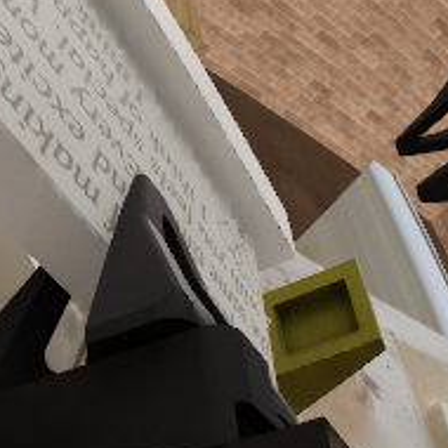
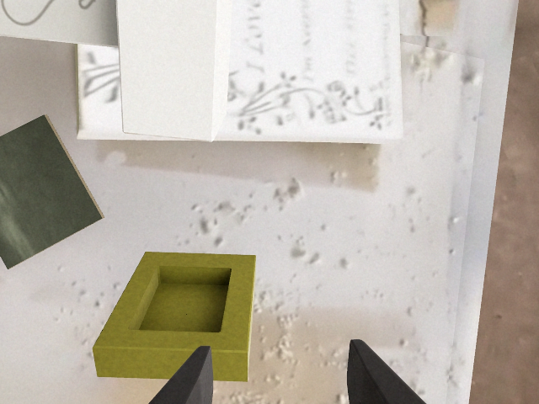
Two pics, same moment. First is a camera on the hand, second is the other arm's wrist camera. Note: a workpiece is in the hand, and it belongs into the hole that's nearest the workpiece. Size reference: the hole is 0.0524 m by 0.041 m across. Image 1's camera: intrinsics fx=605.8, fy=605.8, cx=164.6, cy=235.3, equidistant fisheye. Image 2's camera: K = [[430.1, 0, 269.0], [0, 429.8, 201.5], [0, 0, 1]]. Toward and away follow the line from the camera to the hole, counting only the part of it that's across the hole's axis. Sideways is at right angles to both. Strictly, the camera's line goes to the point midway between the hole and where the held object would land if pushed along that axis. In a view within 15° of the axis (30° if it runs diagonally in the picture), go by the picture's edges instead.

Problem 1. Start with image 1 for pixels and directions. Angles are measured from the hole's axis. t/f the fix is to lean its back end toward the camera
true
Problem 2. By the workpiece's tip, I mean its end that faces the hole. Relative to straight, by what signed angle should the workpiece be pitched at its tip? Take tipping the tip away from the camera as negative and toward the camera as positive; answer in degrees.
-3.3°
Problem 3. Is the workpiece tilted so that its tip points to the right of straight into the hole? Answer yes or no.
no
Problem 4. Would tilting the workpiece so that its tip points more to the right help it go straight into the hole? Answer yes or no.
yes
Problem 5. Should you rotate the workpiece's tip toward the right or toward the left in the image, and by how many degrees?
Toward the right, 2.2°
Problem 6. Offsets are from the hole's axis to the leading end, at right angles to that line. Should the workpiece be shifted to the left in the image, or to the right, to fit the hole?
It should be shifted to the right.
